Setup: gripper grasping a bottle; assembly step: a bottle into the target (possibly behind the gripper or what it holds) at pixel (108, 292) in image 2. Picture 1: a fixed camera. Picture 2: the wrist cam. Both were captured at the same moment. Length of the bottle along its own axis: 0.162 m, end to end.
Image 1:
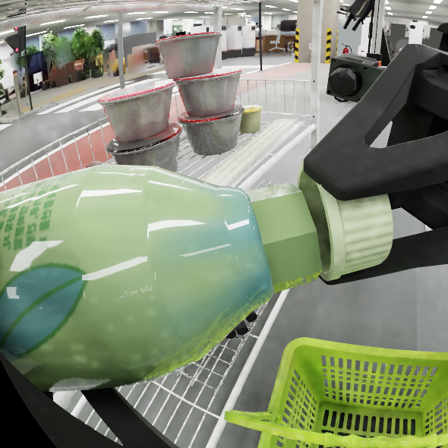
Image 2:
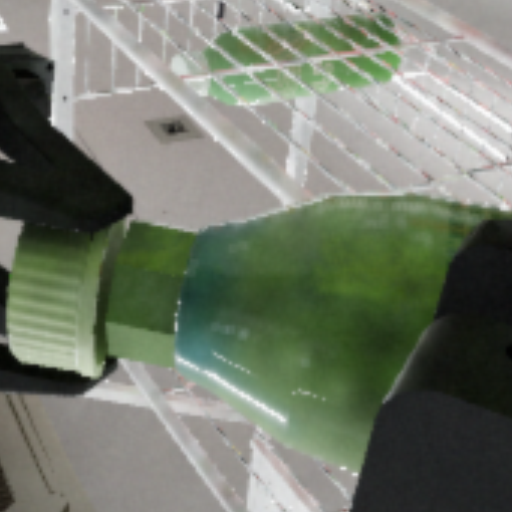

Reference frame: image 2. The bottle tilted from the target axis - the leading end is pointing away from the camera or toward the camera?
Away
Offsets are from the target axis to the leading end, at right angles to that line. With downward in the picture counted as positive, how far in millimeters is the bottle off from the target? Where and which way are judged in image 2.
-1.7 mm
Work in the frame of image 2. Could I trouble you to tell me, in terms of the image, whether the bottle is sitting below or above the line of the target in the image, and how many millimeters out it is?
Above, 1.7 mm
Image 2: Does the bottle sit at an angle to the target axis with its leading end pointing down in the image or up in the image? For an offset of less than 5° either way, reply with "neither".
neither
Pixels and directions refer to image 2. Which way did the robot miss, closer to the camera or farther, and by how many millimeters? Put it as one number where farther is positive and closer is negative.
-1.8 mm
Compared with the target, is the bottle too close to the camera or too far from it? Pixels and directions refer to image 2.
Too close
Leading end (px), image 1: [302, 231]
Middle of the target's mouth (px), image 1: [313, 221]
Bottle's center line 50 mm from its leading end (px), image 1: [122, 274]
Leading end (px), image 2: [125, 285]
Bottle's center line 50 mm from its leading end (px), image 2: [392, 333]
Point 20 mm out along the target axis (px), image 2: [214, 307]
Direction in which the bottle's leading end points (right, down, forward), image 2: [-0.99, -0.17, -0.01]
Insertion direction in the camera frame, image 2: [-0.99, -0.13, -0.08]
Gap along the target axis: 3.2 mm
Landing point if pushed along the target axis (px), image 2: [108, 283]
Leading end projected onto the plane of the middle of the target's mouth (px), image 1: [313, 229]
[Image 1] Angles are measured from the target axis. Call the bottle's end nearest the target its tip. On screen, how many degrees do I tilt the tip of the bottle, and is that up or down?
3°, down
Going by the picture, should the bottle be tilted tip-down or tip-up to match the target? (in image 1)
tip-down
